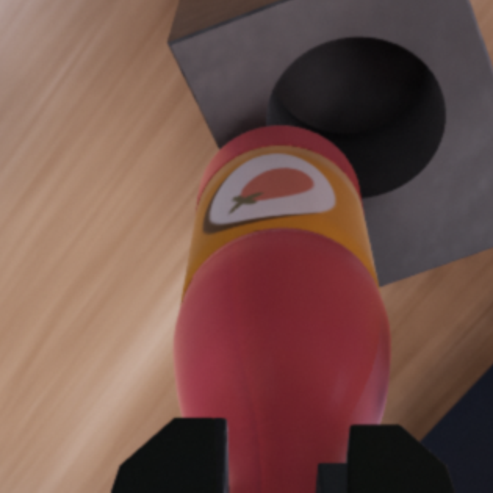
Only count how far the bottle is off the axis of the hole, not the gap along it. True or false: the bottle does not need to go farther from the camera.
True
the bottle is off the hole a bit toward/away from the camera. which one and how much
away, 14.5 mm
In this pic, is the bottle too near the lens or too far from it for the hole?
Too far
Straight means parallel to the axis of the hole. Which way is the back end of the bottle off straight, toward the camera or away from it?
Toward the camera, by 7°.
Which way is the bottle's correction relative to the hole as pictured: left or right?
Right
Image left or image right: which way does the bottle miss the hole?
Image left
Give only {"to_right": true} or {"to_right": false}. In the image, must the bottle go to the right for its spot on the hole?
{"to_right": true}
